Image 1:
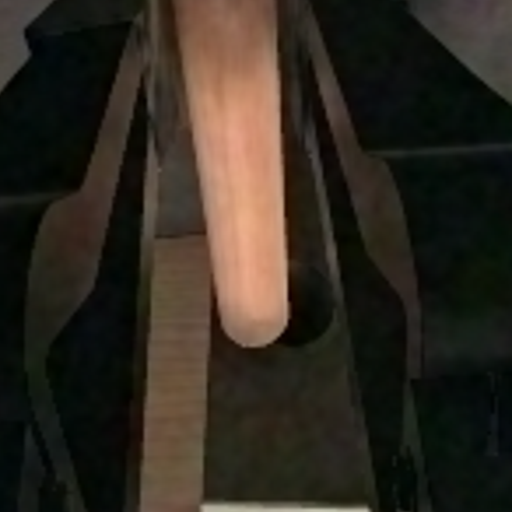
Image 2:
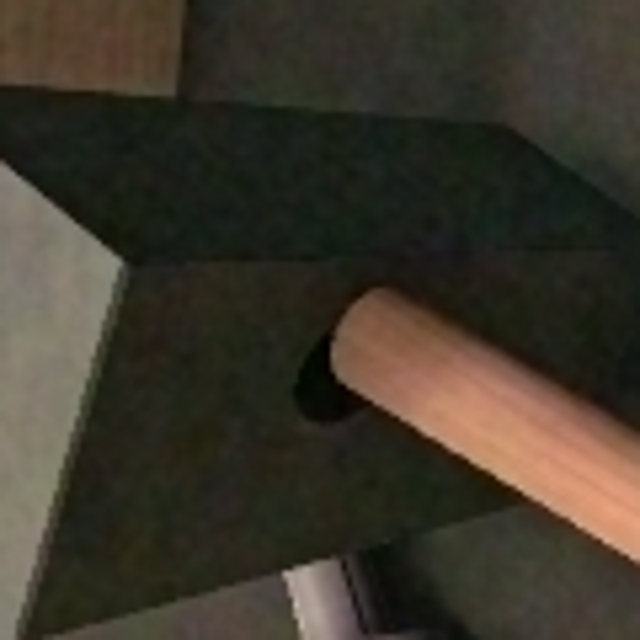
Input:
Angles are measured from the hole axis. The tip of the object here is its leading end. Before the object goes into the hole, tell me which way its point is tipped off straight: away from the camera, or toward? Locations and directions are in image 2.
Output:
Toward
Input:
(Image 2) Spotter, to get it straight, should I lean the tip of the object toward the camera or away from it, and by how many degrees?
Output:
Away from the camera, 3°
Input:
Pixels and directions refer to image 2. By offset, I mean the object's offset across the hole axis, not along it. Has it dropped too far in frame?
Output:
No
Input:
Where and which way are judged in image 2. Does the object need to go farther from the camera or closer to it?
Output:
Farther from the camera, by 7.5 mm.
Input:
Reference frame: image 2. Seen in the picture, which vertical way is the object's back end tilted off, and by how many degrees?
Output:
Up, 7°
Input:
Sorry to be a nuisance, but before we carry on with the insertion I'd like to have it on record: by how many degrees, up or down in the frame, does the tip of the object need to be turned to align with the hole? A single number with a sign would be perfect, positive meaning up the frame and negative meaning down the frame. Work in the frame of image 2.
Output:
+7°
